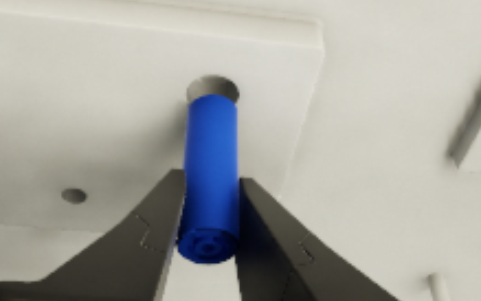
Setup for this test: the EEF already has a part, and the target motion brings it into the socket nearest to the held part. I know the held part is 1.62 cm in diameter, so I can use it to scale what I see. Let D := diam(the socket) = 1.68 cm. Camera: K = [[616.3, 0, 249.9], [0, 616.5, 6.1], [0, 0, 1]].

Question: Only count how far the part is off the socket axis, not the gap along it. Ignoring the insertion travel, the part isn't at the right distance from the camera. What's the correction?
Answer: Bring it closer to the camera.
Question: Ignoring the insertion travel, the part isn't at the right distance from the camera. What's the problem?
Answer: It's too far from the camera.
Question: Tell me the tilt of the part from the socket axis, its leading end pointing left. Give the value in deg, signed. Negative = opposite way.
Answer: 0
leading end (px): [212, 111]
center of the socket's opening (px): [212, 95]
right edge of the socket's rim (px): [239, 95]
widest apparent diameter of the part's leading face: 50 px
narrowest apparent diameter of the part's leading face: 36 px
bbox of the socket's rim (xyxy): [185, 75, 238, 113]
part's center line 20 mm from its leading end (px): [210, 160]
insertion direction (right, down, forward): [-0.02, -0.60, 0.80]
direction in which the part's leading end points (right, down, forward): [-0.03, -0.58, 0.81]
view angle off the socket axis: 45°
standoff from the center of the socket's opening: 0.002 m
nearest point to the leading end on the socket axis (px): [212, 99]
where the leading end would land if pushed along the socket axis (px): [212, 107]
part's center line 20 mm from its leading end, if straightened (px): [210, 161]
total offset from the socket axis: 0.006 m
